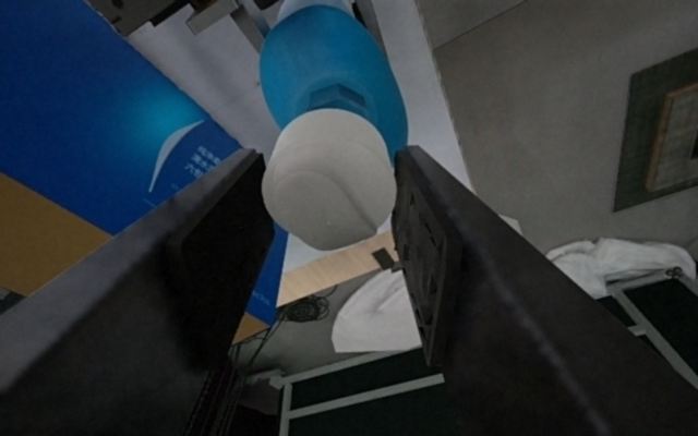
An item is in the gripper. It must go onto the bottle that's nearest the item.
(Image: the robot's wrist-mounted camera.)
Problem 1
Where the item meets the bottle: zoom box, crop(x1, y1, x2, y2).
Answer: crop(190, 10, 460, 280)
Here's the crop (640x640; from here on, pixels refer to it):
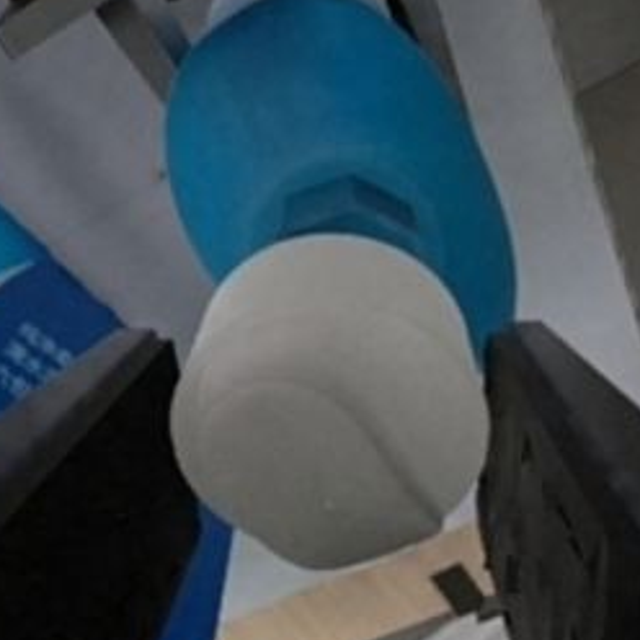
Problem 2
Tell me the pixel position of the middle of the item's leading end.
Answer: (335, 364)
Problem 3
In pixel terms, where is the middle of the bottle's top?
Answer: (346, 294)
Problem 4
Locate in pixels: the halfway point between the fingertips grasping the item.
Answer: (335, 438)
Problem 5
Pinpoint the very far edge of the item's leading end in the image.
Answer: (339, 467)
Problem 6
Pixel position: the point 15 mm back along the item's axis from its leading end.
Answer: (331, 443)
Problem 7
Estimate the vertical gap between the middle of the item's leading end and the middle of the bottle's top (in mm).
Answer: 24 mm
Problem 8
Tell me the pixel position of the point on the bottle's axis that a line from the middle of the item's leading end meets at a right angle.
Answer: (351, 380)
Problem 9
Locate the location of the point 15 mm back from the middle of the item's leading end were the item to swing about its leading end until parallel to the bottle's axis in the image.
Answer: (336, 438)
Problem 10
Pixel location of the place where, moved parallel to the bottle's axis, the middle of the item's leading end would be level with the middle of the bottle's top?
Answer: (334, 280)
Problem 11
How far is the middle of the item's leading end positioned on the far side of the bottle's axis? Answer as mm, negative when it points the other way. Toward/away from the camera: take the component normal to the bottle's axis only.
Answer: -2
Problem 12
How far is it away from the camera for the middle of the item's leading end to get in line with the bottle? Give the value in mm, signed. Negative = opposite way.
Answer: 2
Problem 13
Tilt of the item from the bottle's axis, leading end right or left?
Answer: Right
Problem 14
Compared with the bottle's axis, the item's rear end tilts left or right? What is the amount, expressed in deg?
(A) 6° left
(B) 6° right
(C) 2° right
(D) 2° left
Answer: D
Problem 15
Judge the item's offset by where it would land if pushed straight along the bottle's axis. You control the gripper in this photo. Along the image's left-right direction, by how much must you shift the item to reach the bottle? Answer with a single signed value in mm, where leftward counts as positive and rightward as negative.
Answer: -2 mm
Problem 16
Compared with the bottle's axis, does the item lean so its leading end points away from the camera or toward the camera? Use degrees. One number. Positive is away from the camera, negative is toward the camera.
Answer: -2
